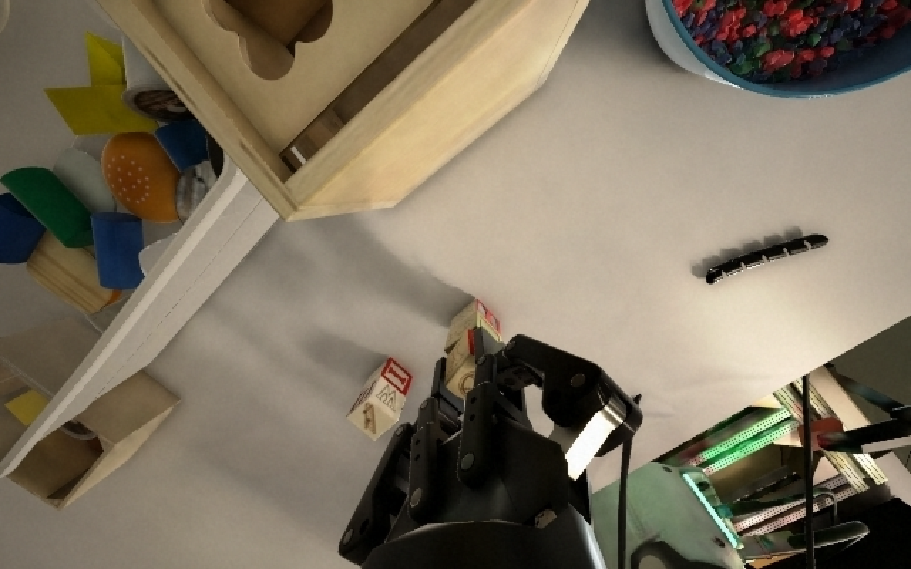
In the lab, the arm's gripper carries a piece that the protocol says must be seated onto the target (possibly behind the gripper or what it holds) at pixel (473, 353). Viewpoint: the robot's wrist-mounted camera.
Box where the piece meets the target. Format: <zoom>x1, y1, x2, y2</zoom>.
<zoom>390, 260, 540, 410</zoom>
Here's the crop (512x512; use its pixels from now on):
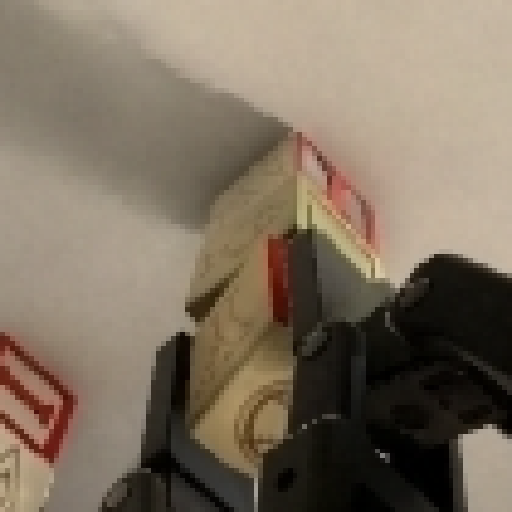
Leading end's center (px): (286, 322)
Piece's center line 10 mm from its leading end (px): (289, 351)
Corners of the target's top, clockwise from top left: (181, 310), (296, 222), (392, 326), (276, 408)
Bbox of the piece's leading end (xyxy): [185, 231, 390, 407]
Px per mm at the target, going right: 4.9
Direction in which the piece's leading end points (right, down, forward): [0.01, -0.34, 0.94]
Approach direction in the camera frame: [0.08, -0.29, 0.95]
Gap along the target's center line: 2 mm
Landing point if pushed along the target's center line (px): (287, 316)
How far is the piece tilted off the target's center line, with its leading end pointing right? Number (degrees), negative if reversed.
-4
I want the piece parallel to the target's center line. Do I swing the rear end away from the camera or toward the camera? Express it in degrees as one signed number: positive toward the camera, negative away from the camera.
3
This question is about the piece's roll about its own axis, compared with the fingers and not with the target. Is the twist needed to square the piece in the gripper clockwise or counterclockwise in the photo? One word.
clockwise
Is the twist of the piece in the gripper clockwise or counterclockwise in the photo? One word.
counterclockwise
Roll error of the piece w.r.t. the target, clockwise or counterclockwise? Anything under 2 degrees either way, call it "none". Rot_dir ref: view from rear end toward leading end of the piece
Counterclockwise
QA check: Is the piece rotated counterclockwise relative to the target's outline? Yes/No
Yes
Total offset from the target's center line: 0 mm
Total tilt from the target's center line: 5 degrees
